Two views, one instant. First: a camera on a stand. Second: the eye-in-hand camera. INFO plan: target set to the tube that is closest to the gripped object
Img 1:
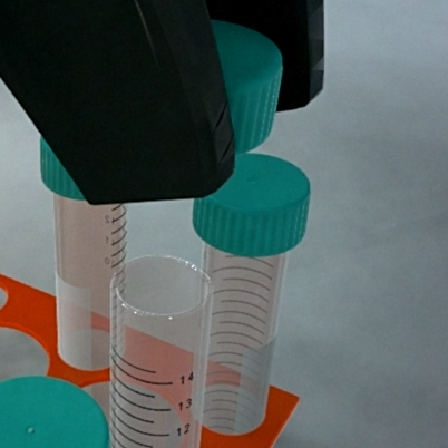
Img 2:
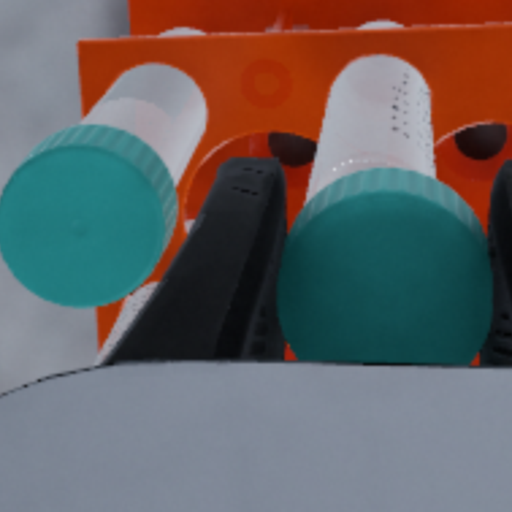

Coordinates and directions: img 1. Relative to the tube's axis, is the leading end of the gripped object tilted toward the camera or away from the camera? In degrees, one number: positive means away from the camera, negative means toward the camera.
2
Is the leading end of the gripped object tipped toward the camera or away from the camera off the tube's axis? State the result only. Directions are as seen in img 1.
away
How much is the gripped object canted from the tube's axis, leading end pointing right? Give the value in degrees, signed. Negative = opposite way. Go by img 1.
-3
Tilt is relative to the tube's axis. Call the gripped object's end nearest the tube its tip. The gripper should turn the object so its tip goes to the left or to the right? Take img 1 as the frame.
So the tip goes to the right.
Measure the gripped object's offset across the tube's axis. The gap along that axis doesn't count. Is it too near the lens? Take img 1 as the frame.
Yes
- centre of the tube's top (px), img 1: [161, 285]
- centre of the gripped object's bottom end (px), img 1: [191, 118]
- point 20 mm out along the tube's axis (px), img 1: [166, 182]
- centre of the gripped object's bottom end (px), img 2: [386, 270]
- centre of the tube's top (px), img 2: [370, 217]
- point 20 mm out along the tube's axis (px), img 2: [366, 271]
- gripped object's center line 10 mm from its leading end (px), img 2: [385, 298]
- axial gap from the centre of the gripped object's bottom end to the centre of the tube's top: 33 mm
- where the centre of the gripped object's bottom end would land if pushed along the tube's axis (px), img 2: [389, 180]
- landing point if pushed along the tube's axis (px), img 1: [180, 303]
